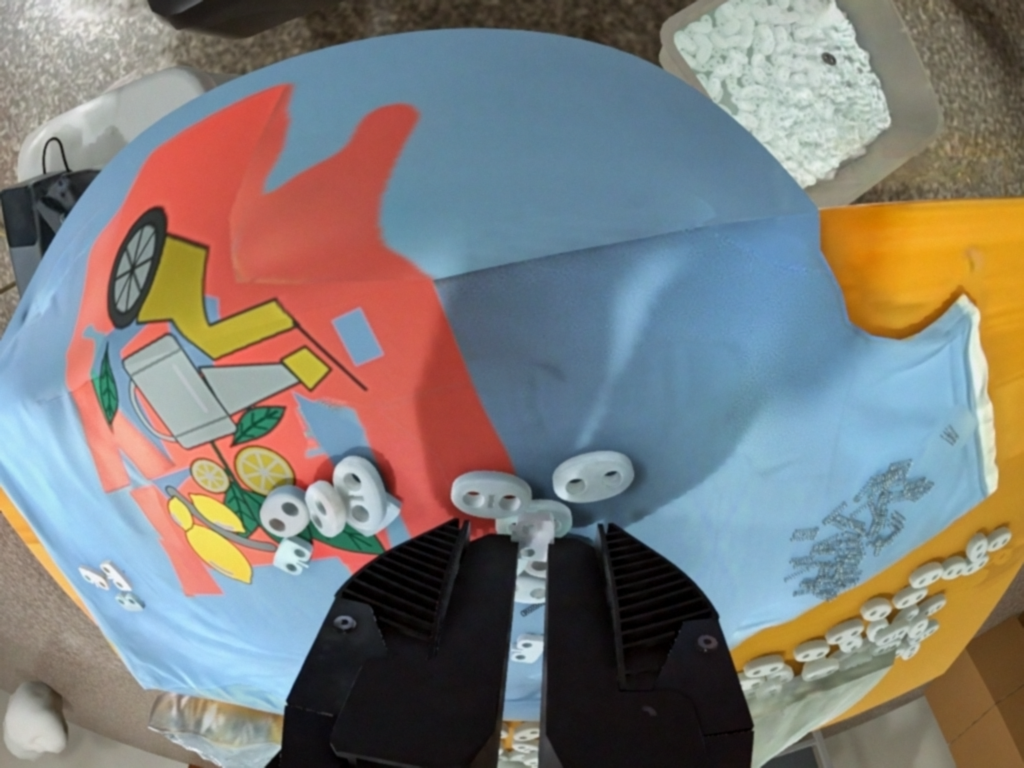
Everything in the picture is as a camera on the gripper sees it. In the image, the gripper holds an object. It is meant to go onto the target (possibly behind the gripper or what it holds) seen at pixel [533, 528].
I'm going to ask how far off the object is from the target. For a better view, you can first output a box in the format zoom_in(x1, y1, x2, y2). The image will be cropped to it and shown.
zoom_in(460, 440, 610, 590)
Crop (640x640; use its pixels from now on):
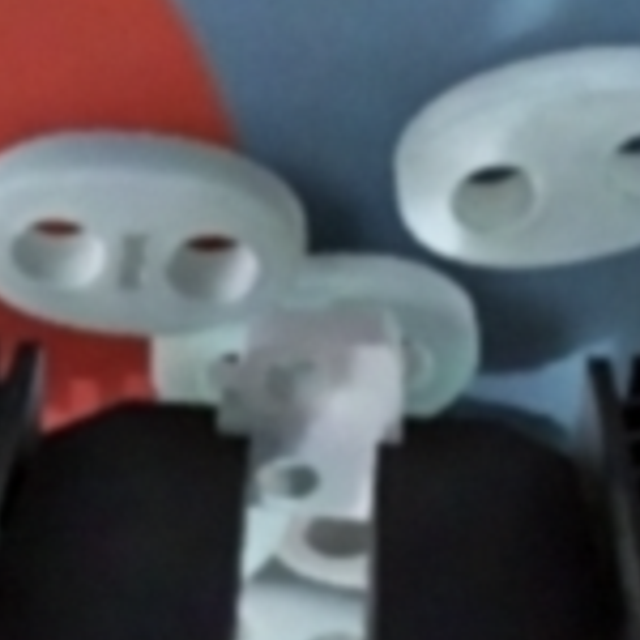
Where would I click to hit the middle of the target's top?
(315, 376)
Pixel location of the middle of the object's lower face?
(310, 398)
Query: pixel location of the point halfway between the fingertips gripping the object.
(311, 471)
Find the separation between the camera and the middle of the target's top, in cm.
15.0 cm
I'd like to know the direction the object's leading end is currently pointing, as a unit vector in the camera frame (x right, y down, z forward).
[0.07, -0.52, 0.85]
